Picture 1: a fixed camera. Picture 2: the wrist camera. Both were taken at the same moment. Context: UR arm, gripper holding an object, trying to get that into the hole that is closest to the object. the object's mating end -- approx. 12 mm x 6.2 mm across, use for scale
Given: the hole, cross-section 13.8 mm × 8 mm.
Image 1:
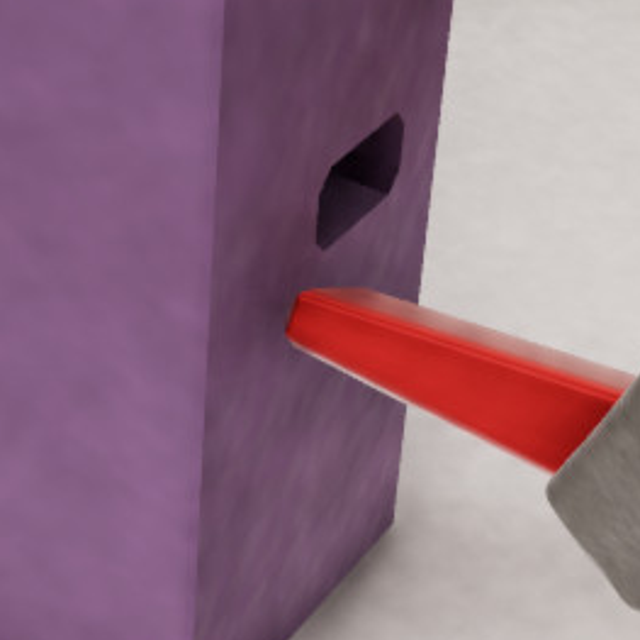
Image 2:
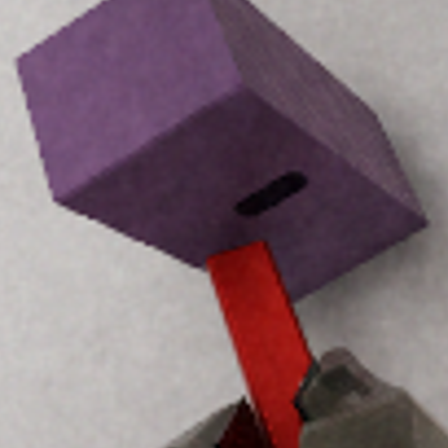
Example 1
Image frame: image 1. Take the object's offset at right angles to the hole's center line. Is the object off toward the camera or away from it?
toward

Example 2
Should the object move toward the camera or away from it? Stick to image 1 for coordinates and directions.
away

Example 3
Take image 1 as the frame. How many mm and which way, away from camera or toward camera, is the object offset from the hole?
6.7 mm toward the camera.

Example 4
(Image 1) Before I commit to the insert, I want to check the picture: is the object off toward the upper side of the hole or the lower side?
It's off toward the lower side in the picture.

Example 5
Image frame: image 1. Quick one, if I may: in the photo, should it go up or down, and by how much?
Up, 10.8 mm

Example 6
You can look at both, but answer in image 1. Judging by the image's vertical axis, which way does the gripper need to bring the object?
Up

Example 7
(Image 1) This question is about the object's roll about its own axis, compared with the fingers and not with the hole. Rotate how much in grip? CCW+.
+22°

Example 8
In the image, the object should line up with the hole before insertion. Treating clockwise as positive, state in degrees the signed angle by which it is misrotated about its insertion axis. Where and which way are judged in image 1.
+29°

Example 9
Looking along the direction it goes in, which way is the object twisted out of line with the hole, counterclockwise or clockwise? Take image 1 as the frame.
It's twisted 29° clockwise out of line.
